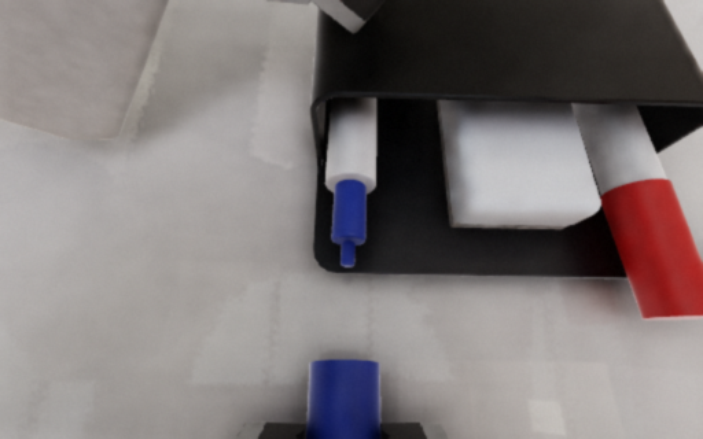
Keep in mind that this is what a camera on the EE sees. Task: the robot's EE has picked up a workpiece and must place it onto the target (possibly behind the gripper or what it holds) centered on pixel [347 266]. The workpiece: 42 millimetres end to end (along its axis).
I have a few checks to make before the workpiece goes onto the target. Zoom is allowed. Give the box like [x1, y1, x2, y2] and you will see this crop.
[190, 169, 460, 439]
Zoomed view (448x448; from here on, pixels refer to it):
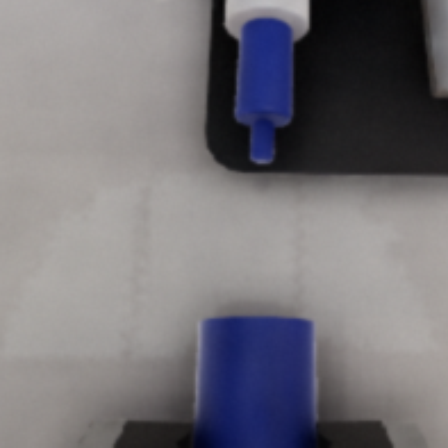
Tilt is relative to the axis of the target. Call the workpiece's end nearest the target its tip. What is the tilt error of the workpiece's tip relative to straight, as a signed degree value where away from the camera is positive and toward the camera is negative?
+8.9°
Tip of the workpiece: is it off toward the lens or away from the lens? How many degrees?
Away from the lens, 8.9°
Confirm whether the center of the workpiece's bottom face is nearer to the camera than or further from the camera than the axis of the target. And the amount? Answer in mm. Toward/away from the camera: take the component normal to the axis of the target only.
nearer, 2.0 mm
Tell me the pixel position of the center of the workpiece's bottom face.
(257, 322)
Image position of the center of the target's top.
(261, 161)
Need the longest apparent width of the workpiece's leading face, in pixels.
116 px
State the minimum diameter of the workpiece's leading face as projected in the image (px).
11 px
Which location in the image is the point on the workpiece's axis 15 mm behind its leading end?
(255, 433)
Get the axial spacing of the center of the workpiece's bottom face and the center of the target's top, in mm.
27.1 mm
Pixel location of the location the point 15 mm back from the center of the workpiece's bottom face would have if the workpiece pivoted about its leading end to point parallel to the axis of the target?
(254, 430)
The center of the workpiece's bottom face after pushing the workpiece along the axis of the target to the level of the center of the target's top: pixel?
(261, 159)
